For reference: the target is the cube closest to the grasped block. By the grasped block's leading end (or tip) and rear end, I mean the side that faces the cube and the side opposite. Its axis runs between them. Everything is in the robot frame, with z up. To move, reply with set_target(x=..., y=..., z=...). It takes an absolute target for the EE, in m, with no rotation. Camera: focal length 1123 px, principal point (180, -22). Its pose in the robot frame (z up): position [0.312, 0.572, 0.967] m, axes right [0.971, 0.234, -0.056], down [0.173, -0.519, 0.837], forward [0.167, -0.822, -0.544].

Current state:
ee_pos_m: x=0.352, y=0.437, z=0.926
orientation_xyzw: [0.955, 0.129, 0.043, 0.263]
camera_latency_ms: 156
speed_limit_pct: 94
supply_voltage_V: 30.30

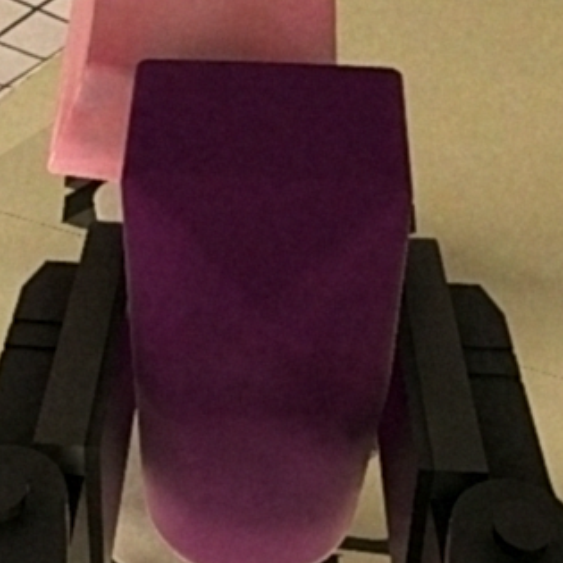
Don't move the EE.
set_target(x=0.352, y=0.437, z=0.926)
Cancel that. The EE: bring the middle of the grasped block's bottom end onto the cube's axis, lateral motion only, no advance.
set_target(x=0.341, y=0.434, z=0.926)
